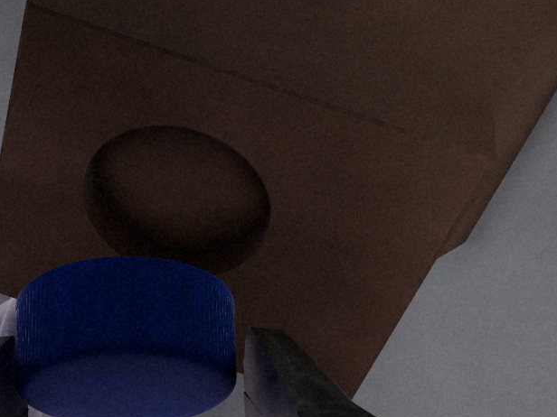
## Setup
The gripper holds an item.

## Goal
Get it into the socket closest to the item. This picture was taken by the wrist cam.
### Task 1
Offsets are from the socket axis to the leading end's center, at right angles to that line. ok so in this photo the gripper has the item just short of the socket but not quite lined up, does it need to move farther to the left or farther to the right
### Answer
farther to the right

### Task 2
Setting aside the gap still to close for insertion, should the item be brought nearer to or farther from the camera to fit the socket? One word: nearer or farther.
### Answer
farther

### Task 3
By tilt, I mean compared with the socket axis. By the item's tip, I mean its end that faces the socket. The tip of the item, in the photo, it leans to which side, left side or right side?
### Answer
left

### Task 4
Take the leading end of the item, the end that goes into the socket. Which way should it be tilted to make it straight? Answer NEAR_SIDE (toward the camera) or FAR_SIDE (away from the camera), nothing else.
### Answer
FAR_SIDE

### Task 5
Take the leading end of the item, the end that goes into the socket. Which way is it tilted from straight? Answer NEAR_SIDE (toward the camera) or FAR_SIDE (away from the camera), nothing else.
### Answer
NEAR_SIDE
